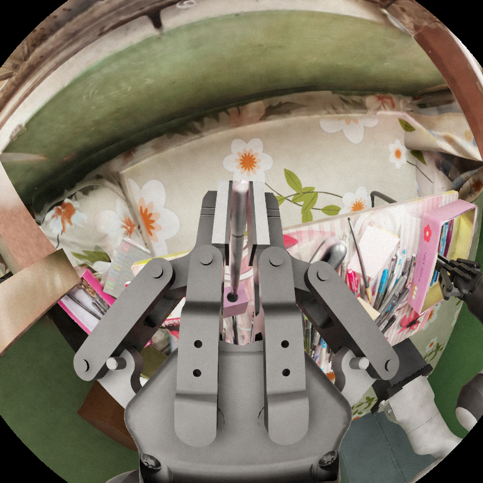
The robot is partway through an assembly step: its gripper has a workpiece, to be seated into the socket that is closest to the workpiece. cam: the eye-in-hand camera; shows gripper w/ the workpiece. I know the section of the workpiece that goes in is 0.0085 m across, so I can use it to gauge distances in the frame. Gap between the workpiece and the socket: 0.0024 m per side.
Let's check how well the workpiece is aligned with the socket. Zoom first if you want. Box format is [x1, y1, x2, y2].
[180, 230, 280, 330]
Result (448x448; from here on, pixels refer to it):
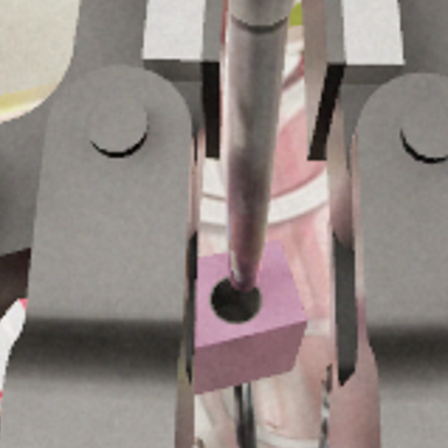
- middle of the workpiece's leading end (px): (243, 280)
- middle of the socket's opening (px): (235, 299)
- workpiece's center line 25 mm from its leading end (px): (245, 245)
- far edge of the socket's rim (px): (238, 277)
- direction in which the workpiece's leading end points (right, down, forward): [-0.05, 0.55, 0.83]
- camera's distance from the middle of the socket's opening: 24.8 cm
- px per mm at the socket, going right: 3.7
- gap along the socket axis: 1.13 cm
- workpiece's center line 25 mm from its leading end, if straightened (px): (249, 237)
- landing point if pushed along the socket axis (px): (241, 297)
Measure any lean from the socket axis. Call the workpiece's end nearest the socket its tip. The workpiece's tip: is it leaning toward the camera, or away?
away
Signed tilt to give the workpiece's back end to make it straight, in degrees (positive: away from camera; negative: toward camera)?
+4°
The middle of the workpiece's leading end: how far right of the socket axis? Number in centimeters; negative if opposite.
0.15
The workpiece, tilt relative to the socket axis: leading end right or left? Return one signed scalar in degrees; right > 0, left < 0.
1
